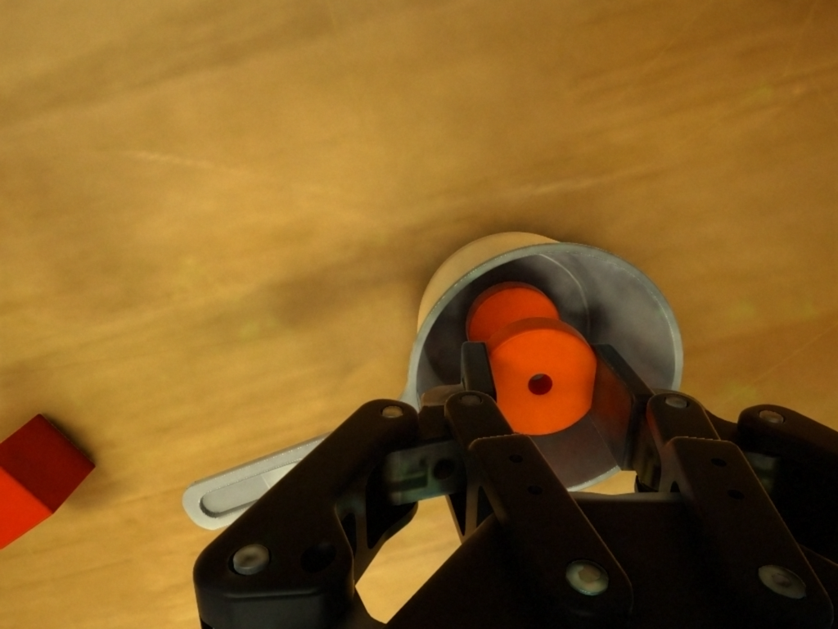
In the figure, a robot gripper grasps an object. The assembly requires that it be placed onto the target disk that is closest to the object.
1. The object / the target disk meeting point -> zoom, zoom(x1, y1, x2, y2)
zoom(430, 210, 660, 440)
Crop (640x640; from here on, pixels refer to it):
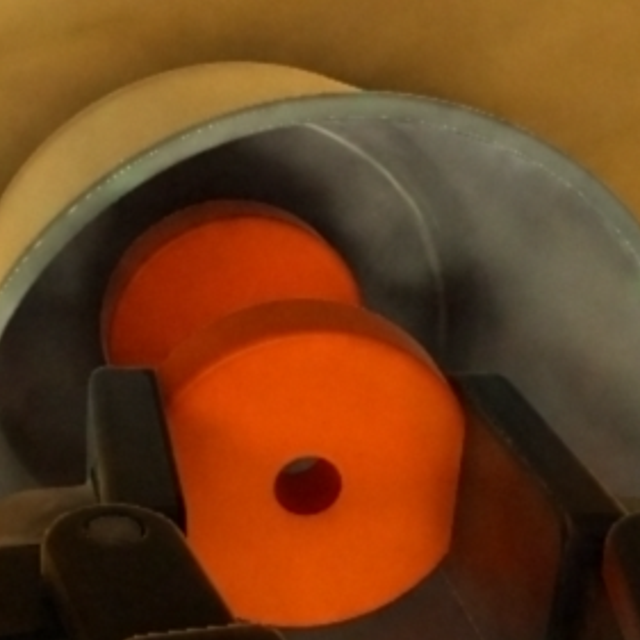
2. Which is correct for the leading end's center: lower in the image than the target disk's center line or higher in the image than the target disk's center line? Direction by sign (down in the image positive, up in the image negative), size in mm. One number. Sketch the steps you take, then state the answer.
Leading end at (290, 443), target disk at (238, 341)
Gap along the axis ≈ 40.8 mm
Pushed straight on, it lands at (217, 326)
Its miss has a component of 15.6 px up in the image
Scale that way ≈ 6.69 px/mm
Offset = 15.6 / 6.69 = 2.3 mm
=> -2.3
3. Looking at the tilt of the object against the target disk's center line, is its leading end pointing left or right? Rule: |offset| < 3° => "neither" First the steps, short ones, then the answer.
Leading end at (290, 443)
10 mm back along its center line: (306, 486)
If it were straight, that would be at (313, 480)
The difference has a component of 6.2 px left
At about 9.1 px/mm, that's 6.2 / 9.1 = 0.7 mm
Its tail end leans asin(0.7 / 10) = 4° that way, so its leading end points right
=> right
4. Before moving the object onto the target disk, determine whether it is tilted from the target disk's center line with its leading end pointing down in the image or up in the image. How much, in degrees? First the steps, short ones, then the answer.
Leading end at (290, 443)
10 mm back along its center line: (306, 486)
If it were straight, that would be at (313, 480)
The difference has a component of 6.0 px down in the image
At about 8.42 px/mm, that's 6.0 / 8.42 = 0.7 mm
Its tail end leans asin(0.7 / 10) = 4° that way, so its leading end points up in the image
=> 4° up
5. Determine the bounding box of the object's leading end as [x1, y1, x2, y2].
[130, 295, 452, 580]
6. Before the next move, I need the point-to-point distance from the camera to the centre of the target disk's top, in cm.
21.4 cm
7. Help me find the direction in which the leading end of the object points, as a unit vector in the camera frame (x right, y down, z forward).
[0.02, -0.37, 0.93]
